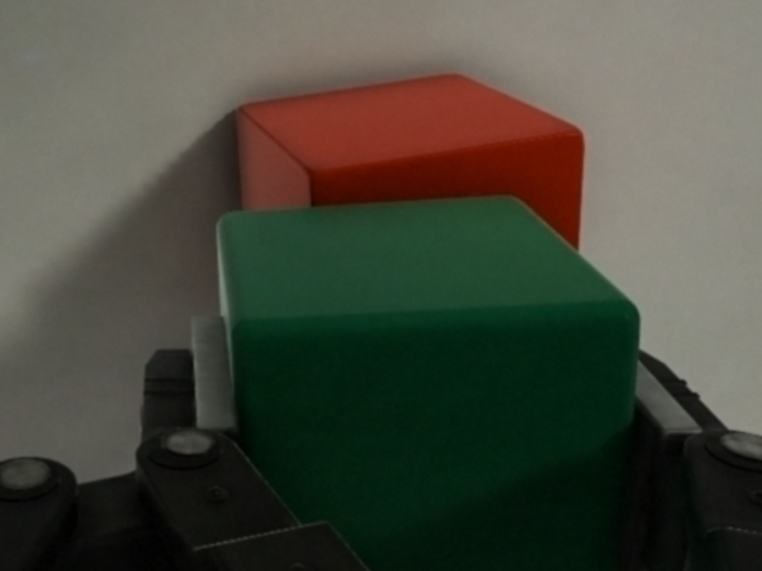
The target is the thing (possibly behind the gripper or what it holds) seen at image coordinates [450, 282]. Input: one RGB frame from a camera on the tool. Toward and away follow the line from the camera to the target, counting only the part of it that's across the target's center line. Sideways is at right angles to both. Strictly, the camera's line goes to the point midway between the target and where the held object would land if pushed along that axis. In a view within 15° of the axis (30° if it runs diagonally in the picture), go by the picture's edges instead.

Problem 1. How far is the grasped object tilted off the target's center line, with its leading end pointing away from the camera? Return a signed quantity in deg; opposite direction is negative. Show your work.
If it were straight, the grasped object would be seen about 34° from end-on
It's seen about 25° from end-on
Its back end leans 34 - 25 = 9° towards the camera, so its leading end points away from the camera
So: +9
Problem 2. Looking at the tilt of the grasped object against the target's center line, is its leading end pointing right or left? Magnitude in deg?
Right, 6 deg
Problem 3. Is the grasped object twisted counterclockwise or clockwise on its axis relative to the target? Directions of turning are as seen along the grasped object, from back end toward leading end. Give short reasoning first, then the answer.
Across its leading end, its midline runs from [222, 349] to [512, 335]
Matched to the target, that would run from [223, 354] to [512, 331]
So it's rolled about 2° clockwise
So: Clockwise
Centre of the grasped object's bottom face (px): [366, 342]
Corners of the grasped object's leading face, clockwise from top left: [215, 209], [518, 192], [507, 467], [229, 478]
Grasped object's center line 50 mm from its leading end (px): [431, 500]
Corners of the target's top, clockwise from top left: [309, 171], [588, 129], [574, 380], [320, 425]
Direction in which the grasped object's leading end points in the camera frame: [0.05, -0.31, 0.95]
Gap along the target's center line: 6.0 mm
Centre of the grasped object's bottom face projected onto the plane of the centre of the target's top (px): [354, 327]
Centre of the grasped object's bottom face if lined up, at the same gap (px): [465, 296]
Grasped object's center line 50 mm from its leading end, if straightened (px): [507, 513]
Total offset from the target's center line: 18.6 mm
